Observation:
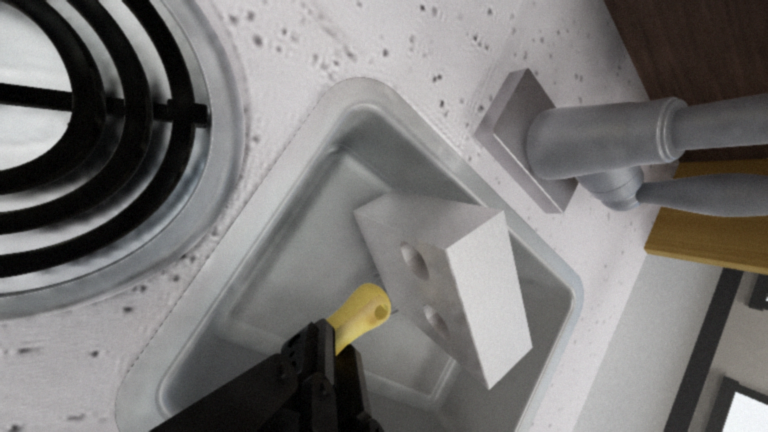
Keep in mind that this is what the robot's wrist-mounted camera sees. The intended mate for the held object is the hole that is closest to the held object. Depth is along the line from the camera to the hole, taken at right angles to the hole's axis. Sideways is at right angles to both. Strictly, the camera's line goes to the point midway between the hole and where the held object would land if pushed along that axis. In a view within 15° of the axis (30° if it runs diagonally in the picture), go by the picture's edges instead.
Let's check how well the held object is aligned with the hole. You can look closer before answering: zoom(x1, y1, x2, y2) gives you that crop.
zoom(290, 180, 460, 350)
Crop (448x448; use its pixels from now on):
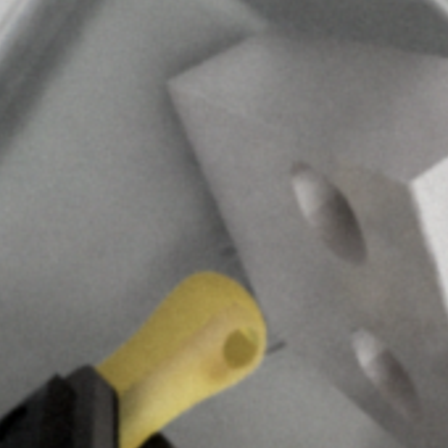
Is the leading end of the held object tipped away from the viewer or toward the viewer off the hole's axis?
Toward
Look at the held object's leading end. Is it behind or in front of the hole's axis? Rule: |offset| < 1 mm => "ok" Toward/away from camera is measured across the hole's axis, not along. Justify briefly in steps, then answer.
Leading end at (250, 296), hole at (327, 213)
Gap along the axis ≈ 19.6 mm
Pushed straight in, it lands at (324, 246)
Its miss has a component of 20.7 px away from the viewer
Scale that way ≈ 1.68 px/mm
Offset = 20.7 / 1.68 = 12.3 mm
Final answer: Behind
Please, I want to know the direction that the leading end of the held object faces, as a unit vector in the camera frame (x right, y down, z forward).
[0.77, -0.56, 0.30]
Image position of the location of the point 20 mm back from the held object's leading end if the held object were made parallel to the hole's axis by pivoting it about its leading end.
(168, 352)
